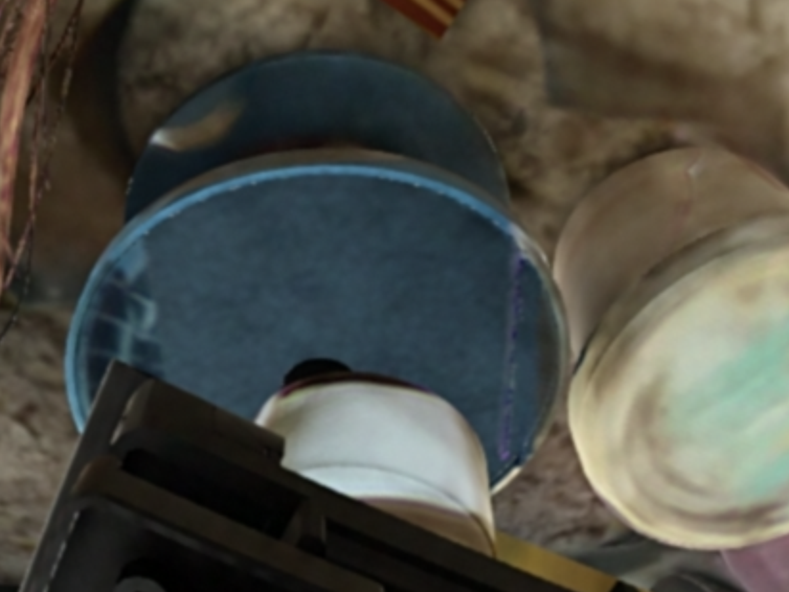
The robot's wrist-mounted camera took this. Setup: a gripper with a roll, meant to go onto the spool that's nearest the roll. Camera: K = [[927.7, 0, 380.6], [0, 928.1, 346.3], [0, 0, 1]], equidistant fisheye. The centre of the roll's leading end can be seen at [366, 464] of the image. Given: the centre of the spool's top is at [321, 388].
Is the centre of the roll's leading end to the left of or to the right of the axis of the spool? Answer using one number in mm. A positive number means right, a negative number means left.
+8.7

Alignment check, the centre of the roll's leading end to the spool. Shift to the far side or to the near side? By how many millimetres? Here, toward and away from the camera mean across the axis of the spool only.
9.8 mm to the far side

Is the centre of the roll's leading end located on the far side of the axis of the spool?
no

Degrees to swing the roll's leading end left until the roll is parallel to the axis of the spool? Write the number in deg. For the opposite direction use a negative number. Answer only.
+13

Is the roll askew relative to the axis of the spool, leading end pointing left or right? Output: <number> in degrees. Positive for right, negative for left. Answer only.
+13

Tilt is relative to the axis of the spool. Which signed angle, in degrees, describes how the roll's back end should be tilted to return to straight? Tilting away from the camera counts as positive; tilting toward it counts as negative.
+3°

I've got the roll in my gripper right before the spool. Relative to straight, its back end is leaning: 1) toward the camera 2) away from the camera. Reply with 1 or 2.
1

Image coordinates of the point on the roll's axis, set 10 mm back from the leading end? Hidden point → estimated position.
[359, 496]

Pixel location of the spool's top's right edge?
[562, 364]

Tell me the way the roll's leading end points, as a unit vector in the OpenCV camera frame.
[0.13, -0.59, 0.80]

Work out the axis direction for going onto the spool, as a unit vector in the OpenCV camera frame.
[-0.10, -0.62, 0.78]

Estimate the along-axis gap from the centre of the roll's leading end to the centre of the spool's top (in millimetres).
38.2

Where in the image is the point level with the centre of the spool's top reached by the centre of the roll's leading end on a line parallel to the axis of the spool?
[353, 355]

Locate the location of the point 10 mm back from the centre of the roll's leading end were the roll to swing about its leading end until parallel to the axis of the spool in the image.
[370, 497]
